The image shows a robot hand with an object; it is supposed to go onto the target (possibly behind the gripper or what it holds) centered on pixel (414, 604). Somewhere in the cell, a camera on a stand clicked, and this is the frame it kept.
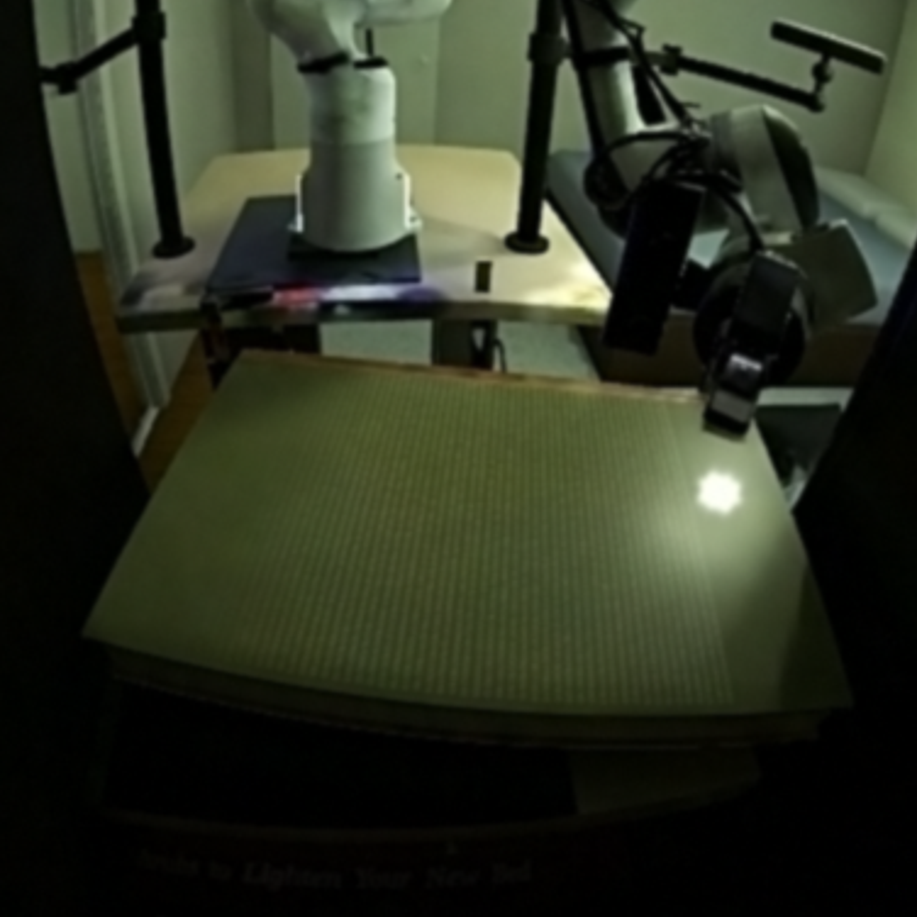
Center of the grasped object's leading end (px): [480, 544]
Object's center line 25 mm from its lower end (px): [485, 500]
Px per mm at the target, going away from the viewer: 2.1
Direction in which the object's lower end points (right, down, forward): [-0.08, 0.78, 0.62]
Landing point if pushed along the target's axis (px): [477, 569]
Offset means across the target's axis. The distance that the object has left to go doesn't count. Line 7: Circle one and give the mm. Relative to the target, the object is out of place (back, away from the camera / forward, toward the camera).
Back, away from the camera, 19 mm
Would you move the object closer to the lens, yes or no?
Yes
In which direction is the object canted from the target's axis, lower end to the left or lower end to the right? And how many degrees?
Left, 0.4°
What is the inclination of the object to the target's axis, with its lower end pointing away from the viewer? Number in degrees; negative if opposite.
-0.4
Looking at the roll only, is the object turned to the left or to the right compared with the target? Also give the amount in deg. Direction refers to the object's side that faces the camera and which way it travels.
Left, 9.0°
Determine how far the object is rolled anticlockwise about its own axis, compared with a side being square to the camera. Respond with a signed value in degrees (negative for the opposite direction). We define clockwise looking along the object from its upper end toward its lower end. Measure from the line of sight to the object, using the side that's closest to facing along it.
1.8
